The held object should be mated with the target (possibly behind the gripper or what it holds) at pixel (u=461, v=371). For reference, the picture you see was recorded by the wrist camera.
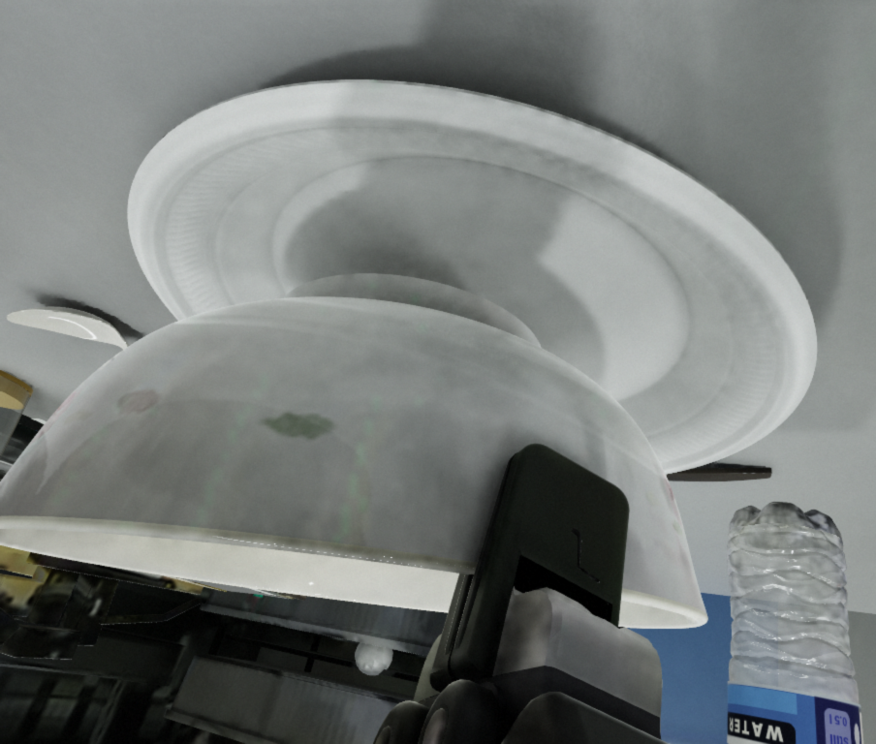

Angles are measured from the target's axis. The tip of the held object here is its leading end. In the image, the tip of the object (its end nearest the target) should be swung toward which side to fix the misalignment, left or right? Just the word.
right
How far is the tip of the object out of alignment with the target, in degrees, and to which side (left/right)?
5 degrees, left
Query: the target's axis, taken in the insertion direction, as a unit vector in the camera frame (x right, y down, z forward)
[0.19, -0.87, 0.46]
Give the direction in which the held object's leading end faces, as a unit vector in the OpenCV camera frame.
[0.10, -0.90, 0.42]
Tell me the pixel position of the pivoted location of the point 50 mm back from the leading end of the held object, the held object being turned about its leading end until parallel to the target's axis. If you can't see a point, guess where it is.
(368, 495)
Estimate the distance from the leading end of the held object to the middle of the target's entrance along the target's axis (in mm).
5.5 mm
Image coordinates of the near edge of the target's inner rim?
(542, 150)
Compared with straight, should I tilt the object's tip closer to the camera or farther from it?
Farther from the camera.
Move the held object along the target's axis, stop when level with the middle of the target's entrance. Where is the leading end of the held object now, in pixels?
(415, 335)
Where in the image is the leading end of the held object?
(411, 349)
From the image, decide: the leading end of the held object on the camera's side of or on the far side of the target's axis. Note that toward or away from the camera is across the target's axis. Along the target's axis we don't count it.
Camera's side
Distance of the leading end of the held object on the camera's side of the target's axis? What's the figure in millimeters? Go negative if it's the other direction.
16.6
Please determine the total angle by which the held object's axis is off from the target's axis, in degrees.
6°
